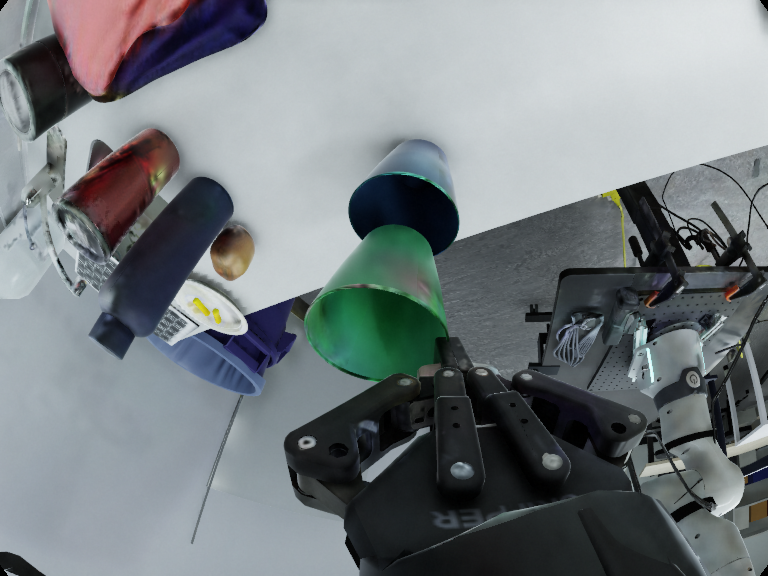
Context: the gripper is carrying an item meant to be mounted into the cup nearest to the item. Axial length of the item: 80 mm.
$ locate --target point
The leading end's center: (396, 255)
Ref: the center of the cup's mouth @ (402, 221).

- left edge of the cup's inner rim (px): (349, 207)
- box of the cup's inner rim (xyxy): [350, 174, 457, 259]
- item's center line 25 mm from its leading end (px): (391, 277)
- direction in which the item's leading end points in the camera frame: [0.16, -0.65, 0.74]
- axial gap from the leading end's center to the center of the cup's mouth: 15.0 mm
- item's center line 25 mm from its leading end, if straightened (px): (389, 282)
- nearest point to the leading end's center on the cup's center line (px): (398, 235)
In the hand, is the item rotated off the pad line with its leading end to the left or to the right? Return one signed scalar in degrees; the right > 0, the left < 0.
8
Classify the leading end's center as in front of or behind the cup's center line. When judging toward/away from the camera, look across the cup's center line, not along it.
behind
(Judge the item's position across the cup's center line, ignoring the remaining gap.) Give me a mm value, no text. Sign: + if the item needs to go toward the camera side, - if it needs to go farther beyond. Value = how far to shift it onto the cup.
20.2
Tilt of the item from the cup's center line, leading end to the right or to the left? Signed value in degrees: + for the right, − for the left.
-1
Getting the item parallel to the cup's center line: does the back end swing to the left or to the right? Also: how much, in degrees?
1 degree left
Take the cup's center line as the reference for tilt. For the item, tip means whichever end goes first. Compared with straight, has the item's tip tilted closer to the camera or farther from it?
Farther from the camera.
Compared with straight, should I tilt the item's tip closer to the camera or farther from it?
Closer to the camera.
